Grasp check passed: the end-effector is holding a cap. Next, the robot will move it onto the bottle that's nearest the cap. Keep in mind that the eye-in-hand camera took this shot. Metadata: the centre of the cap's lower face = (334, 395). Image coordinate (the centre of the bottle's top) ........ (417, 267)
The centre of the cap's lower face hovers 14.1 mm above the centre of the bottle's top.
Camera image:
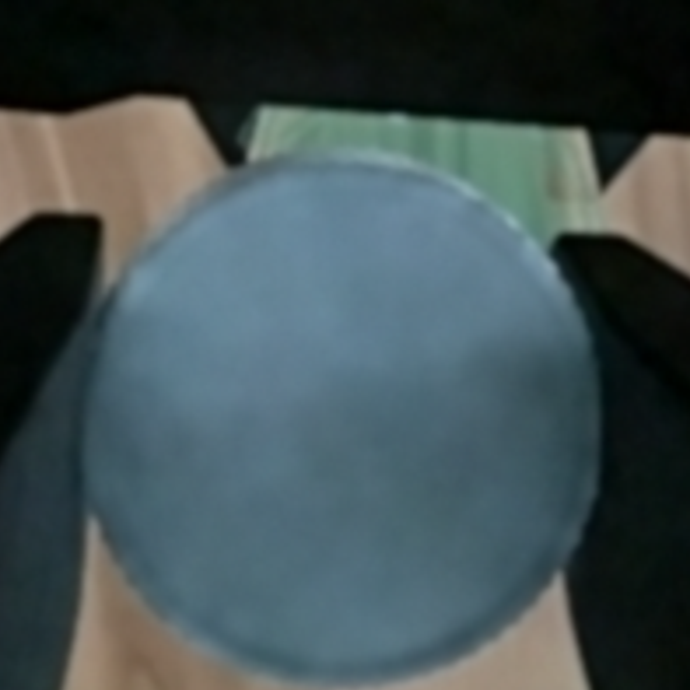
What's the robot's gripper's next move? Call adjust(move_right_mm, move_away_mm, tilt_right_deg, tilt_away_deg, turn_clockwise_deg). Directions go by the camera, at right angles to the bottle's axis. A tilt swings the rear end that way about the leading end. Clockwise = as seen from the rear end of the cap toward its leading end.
adjust(4.3, -1.2, -6, 14, 0)
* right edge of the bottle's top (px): (613, 278)
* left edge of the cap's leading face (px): (82, 386)
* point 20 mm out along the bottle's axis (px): (418, 436)
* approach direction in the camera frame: [0.08, -0.23, 0.97]
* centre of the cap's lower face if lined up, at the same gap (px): (417, 379)
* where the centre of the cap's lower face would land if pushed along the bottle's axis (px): (343, 281)
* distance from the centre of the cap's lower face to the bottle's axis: 4.5 mm
